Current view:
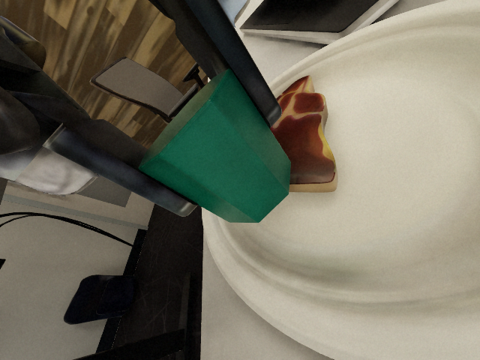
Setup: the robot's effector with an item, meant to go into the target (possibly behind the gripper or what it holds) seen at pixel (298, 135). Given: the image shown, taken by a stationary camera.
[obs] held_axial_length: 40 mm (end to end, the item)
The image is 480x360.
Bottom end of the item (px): [252, 184]
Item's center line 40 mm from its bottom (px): [180, 118]
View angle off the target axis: 46.8 deg
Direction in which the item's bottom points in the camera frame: [0.60, 0.54, 0.59]
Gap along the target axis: 6.7 mm
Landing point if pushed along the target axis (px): [259, 190]
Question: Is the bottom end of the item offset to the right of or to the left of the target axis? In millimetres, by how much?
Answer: Left, 31.8 mm
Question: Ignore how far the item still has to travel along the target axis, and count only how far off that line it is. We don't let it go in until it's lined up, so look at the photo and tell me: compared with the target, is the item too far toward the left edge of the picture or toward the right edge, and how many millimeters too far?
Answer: Toward the left edge, 31.8 mm
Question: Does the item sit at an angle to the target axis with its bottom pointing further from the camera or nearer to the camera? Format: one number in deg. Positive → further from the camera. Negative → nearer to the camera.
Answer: -6.4
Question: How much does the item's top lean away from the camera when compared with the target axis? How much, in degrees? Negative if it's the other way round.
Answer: 6.4
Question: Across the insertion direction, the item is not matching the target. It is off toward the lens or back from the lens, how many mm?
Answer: Toward the lens, 13.5 mm.
